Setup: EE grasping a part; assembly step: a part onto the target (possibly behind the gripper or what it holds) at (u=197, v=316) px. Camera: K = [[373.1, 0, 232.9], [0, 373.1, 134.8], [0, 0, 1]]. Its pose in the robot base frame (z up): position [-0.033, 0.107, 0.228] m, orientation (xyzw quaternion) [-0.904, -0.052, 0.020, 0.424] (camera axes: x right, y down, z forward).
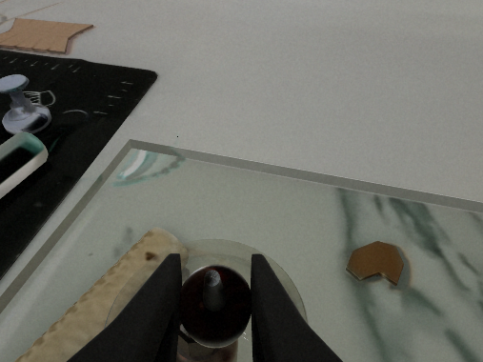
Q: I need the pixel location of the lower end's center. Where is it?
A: (216,310)
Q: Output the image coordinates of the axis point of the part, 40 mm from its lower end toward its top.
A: (212,280)
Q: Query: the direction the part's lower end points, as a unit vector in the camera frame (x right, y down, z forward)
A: [-0.02, 0.55, 0.83]
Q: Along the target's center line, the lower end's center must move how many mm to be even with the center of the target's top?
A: 2.6 mm
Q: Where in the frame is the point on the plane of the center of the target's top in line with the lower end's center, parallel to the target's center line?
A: (216,314)
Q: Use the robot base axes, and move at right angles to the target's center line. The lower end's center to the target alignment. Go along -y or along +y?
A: -y
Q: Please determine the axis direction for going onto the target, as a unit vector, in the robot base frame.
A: [0.00, 0.00, -1.00]
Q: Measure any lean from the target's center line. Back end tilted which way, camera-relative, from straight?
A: Toward the camera.
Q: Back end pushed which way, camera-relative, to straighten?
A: Away from the camera.
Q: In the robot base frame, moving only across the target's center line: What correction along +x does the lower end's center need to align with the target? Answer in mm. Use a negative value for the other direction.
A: -5.7
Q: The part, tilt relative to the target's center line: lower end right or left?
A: Right
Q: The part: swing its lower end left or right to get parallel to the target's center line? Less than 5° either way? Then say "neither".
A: neither
